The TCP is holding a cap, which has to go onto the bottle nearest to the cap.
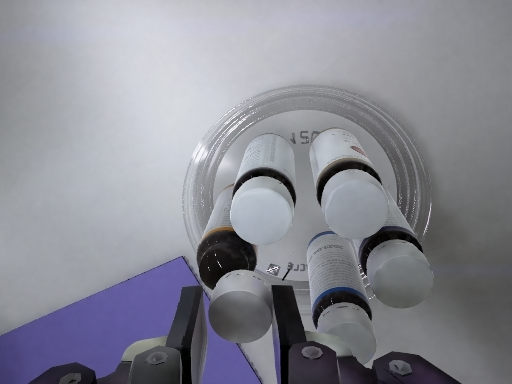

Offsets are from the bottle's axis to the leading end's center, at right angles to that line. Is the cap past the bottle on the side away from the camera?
Yes
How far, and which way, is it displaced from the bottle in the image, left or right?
8.9 mm right
